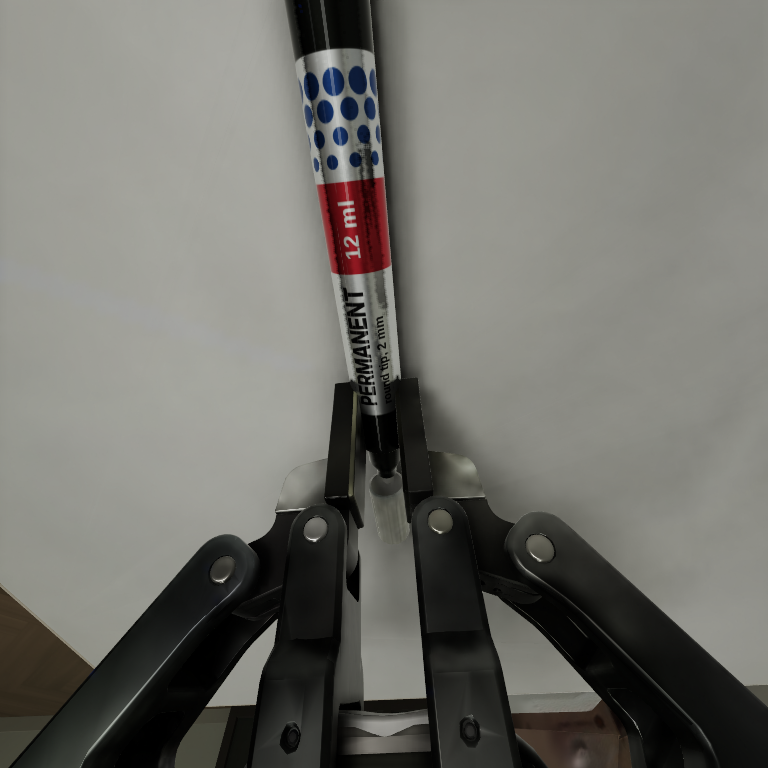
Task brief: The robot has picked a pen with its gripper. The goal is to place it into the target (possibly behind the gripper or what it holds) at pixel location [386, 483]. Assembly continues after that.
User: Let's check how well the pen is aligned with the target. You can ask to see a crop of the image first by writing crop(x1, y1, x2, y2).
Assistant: crop(320, 430, 420, 530)
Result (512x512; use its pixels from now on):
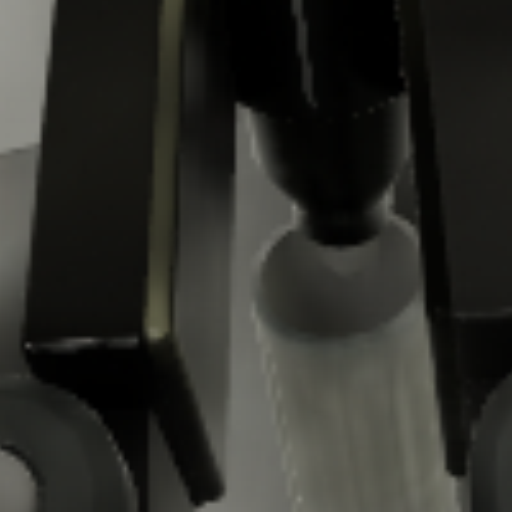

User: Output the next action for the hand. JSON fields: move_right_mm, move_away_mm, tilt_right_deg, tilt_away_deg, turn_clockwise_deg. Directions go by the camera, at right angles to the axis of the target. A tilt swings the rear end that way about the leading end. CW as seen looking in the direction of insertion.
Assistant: {"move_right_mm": -0.7, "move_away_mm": 0.3, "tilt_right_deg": -1, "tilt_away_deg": 0, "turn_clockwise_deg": 0}

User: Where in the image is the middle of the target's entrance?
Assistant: [341, 272]

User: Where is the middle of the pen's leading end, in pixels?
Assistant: [351, 272]

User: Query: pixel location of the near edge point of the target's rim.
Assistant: [350, 336]

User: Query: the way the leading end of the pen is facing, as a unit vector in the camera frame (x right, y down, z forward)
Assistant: [0.10, 0.85, 0.52]

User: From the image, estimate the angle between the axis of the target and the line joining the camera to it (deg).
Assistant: 43.0°

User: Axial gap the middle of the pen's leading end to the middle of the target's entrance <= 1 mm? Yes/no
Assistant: Yes

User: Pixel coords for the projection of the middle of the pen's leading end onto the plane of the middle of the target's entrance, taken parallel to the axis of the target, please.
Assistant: [351, 273]

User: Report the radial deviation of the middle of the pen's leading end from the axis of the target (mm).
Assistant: 1 mm
